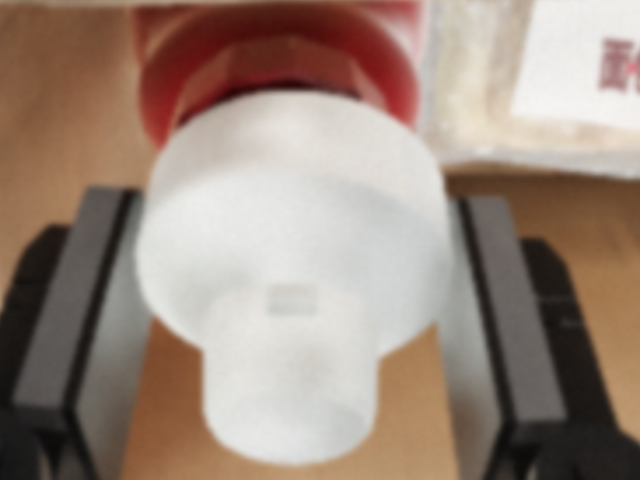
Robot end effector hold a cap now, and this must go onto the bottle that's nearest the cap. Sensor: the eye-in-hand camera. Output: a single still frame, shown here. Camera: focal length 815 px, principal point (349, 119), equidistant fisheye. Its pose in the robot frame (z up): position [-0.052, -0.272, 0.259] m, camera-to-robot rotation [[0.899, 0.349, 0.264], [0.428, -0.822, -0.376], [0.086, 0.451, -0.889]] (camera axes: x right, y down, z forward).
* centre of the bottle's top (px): (281, 180)
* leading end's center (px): (296, 204)
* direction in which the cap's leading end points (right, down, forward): [-0.02, -0.65, 0.76]
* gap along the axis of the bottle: 6.3 mm
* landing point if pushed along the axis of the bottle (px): (295, 181)

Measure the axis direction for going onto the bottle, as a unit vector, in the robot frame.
[0.00, 0.00, -1.00]

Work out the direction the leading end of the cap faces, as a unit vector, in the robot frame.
[-0.04, 0.24, -0.97]

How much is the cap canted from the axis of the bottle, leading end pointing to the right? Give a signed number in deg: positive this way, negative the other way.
4

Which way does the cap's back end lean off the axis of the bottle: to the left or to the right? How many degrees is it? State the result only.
4 degrees left

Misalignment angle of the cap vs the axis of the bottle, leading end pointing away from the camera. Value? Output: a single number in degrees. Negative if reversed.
-14

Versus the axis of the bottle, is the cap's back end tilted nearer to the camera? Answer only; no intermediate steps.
no

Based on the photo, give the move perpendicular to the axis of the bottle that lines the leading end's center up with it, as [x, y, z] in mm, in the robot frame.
[-2.0, -0.7, 0.0]

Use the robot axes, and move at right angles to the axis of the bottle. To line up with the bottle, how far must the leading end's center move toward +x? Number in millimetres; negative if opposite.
-2.0

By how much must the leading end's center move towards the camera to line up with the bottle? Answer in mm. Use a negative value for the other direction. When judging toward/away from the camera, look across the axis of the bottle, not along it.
0.2
